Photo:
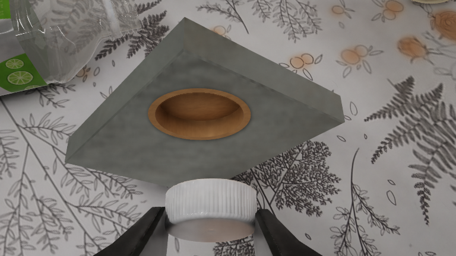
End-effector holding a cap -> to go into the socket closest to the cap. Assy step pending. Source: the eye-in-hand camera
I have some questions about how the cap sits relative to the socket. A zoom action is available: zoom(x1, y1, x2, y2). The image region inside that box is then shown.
zoom(130, 30, 350, 250)
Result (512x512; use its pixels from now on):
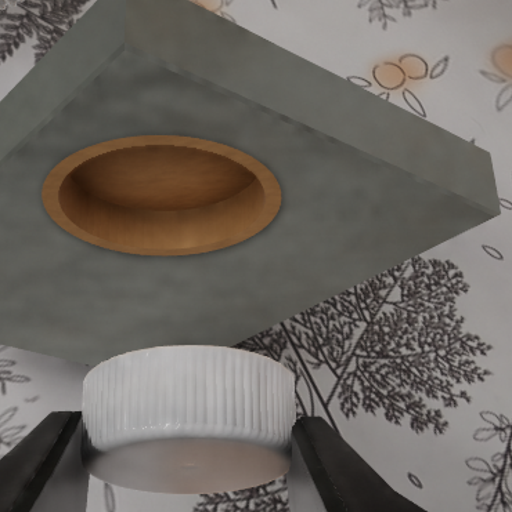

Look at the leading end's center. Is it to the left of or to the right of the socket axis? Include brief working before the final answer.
Leading end at (189, 385), socket at (162, 201)
Gap along the axis ≈ 28.4 mm
Pushed straight in, it lands at (188, 226)
Its miss has a component of 26.5 px to the right
Scale that way ≈ 6.02 px/mm
Offset = 26.5 / 6.02 = 4.4 mm
Answer: Right

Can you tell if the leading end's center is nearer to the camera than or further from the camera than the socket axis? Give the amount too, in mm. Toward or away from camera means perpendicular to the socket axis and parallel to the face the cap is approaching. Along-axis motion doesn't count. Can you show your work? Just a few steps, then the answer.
Leading end at (189, 385), socket at (162, 201)
Gap along the axis ≈ 28.4 mm
Pushed straight in, it lands at (188, 226)
Its miss has a component of 24.4 px further from the camera
Scale that way ≈ 2.95 px/mm
Offset = 24.4 / 2.95 = 8.3 mm
Answer: Further, 8.3 mm

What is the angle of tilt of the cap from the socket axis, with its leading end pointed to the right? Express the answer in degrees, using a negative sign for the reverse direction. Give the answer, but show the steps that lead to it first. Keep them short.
Leading end at (189, 385)
10 mm back along its center line: (189, 448)
If it were straight, that would be at (189, 448)
The difference has a component of 0.0 px to the right
At about 6.62 px/mm, that's 0.0 / 6.62 = 0.0 mm
Its rear end leans asin(0.0 / 10) = 0° that way
Answer: 0

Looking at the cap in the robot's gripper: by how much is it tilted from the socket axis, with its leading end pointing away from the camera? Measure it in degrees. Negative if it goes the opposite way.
+1
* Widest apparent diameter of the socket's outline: 207 px
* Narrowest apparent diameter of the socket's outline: 103 px
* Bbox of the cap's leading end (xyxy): [83, 344, 293, 420]
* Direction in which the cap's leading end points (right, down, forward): [-0.02, -0.87, 0.50]
